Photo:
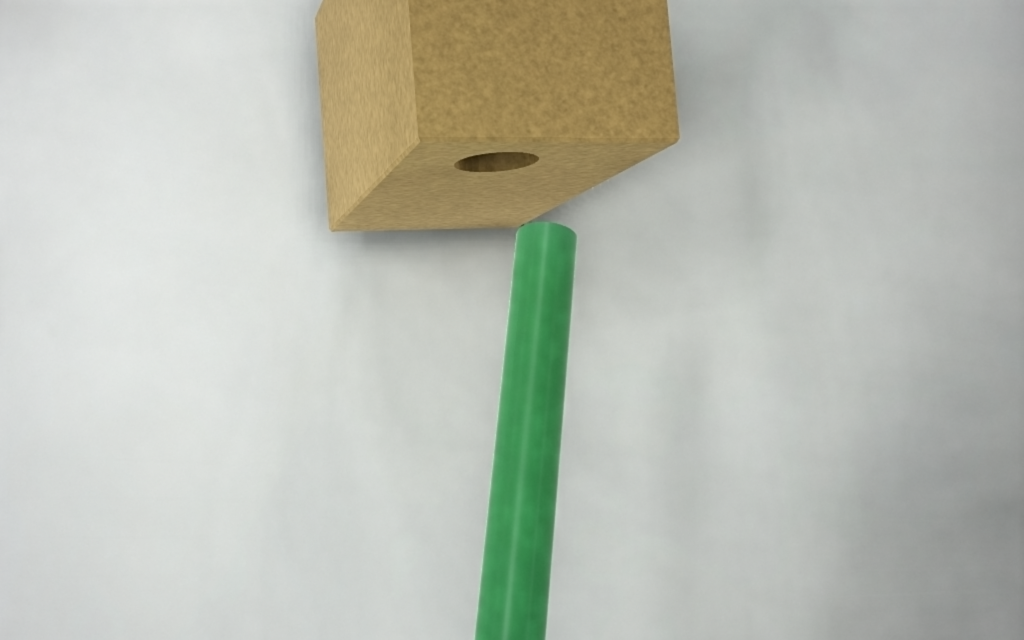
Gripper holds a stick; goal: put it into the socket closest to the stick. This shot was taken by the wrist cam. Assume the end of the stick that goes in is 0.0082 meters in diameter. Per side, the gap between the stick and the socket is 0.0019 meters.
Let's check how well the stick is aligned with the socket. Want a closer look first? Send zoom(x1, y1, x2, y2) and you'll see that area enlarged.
zoom(280, 40, 650, 410)
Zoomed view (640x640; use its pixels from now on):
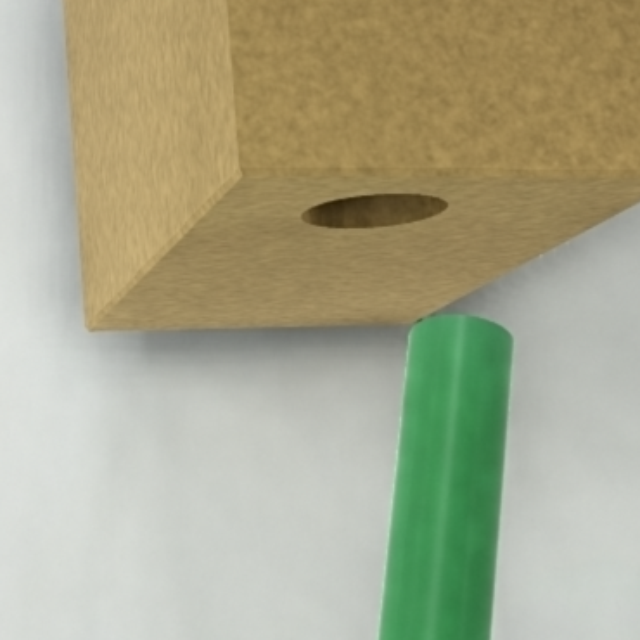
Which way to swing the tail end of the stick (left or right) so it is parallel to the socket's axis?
right
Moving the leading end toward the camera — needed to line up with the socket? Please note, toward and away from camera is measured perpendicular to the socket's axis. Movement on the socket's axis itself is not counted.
no
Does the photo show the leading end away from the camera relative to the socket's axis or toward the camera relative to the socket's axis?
toward
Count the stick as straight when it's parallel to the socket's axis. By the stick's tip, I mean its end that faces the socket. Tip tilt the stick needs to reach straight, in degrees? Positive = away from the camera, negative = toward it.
-19°
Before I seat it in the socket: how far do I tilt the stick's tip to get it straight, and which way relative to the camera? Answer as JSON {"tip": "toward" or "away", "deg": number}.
{"tip": "toward", "deg": 19}
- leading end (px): [461, 340]
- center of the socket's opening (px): [374, 211]
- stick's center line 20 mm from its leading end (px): [437, 588]
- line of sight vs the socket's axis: 77 degrees
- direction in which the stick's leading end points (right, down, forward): [0.10, -0.91, 0.39]
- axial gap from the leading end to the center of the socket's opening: 0.012 m
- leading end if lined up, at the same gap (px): [386, 360]
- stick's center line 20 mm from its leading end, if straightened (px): [483, 605]
